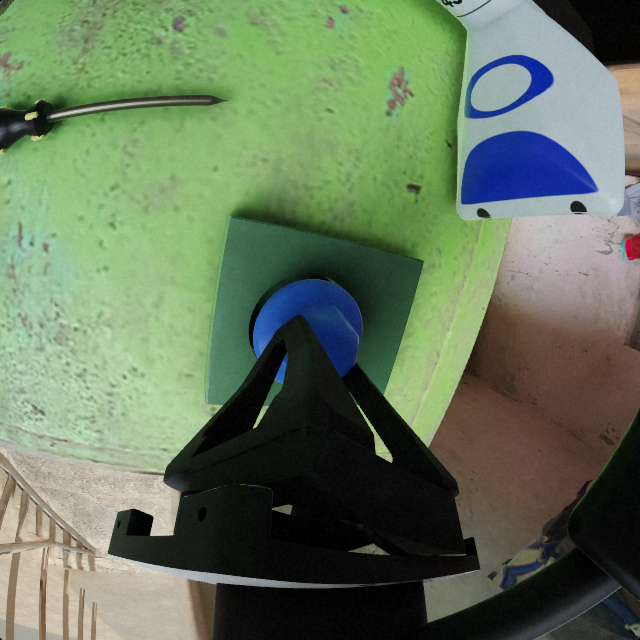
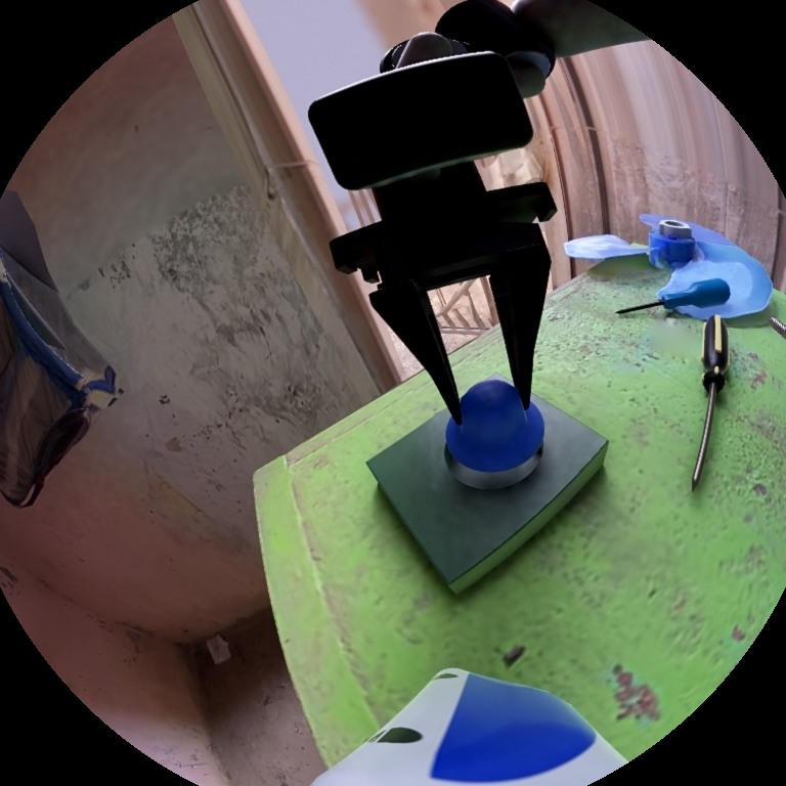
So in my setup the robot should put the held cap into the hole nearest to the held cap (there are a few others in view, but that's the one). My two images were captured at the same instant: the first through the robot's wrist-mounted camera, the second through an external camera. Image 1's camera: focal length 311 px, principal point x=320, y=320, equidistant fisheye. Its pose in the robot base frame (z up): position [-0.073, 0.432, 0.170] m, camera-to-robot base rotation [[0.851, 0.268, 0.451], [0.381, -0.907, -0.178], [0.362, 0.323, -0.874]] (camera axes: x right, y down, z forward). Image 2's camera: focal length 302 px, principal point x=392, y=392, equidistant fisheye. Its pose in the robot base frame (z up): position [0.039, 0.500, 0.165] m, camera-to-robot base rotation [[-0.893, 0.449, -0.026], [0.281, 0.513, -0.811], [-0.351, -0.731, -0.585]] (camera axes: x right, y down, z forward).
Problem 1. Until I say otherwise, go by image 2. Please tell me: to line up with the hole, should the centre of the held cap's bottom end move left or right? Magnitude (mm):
2.5 mm left
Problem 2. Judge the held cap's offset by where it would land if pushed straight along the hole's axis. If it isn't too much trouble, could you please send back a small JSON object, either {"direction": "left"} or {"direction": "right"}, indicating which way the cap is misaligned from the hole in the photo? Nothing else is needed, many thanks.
{"direction": "right"}
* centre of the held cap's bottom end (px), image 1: x=309, y=334
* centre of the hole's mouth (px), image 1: x=304, y=329
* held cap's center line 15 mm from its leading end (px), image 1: x=320, y=346
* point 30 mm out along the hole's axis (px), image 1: x=325, y=352
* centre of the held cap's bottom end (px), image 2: x=494, y=430
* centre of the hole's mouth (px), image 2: x=493, y=445
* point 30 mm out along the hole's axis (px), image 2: x=486, y=409
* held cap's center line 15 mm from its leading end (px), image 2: x=492, y=411
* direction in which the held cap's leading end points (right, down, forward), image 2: [0.33, 0.74, 0.59]
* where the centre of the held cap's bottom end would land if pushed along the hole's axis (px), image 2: x=497, y=444
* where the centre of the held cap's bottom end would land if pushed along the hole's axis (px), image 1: x=301, y=326
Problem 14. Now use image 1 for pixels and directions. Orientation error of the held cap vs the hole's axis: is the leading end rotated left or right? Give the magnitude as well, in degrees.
0.8° right
